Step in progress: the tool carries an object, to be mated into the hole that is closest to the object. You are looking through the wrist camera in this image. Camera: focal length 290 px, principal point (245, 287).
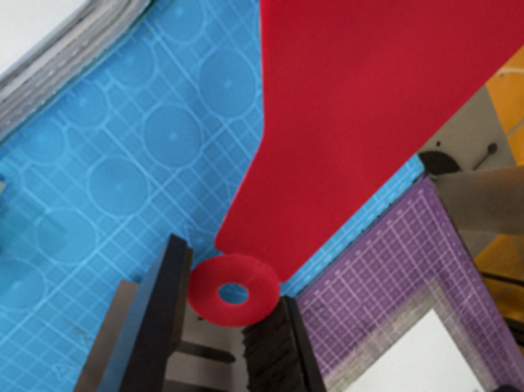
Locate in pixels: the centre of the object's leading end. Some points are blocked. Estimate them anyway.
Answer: (215, 324)
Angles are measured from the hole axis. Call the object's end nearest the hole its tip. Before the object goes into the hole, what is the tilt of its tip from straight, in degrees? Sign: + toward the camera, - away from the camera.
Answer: +3°
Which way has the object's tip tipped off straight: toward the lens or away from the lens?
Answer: Toward the lens, by 3°.
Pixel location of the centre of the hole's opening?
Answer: (198, 350)
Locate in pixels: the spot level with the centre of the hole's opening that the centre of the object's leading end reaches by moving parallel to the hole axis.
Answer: (197, 354)
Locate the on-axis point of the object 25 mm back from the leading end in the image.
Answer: (240, 282)
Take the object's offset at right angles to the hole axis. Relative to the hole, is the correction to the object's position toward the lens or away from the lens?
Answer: Away from the lens
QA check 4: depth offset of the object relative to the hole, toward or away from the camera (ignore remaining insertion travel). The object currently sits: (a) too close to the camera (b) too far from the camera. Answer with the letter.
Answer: a
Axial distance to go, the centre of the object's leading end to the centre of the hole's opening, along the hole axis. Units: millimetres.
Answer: 23 mm
